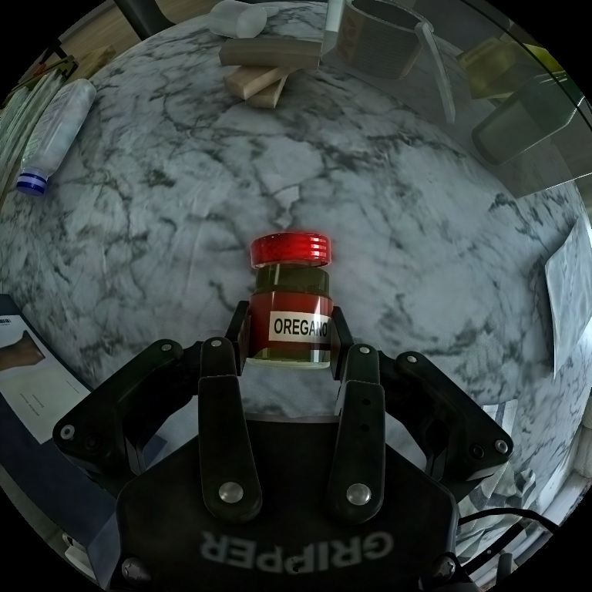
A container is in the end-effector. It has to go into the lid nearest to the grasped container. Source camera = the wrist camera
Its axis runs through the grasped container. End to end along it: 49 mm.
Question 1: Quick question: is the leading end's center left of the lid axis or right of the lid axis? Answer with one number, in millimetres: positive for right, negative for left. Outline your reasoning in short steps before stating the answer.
Leading end at (292, 276), lid at (291, 265)
Gap along the axis ≈ 5.8 mm
Pushed straight in, it lands at (292, 265)
Its miss has a component of 0.8 px right
Scale that way ≈ 1.82 px/mm
Offset = 0.8 / 1.82 = 0.4 mm
Answer: 0.4
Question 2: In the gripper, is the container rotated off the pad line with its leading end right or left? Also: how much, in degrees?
0°
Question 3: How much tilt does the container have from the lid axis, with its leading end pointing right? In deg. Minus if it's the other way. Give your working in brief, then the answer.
Leading end at (292, 276)
30 mm back along its center line: (290, 330)
If it were straight, that would be at (295, 330)
The difference has a component of 5.6 px left
At about 1.86 px/mm, that's 5.6 / 1.86 = 3.0 mm
Its rear end leans asin(3.0 / 30) = 6° that way, so its leading end points right
Answer: 6
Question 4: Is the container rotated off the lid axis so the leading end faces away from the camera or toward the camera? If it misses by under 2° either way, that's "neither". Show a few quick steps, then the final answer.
If it were straight, the container would be seen about 85° from end-on
It's seen about 72° from end-on
Its rear end leans 85 - 72 = 13° toward the camera, so its leading end points away from the camera
Answer: Away
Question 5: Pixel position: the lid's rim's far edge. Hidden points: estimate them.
(291, 269)
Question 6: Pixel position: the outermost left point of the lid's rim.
(254, 267)
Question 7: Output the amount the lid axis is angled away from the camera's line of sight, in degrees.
82°
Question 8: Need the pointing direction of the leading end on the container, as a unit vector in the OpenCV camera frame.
[0.04, -0.97, 0.23]
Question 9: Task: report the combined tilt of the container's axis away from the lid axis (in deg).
14°
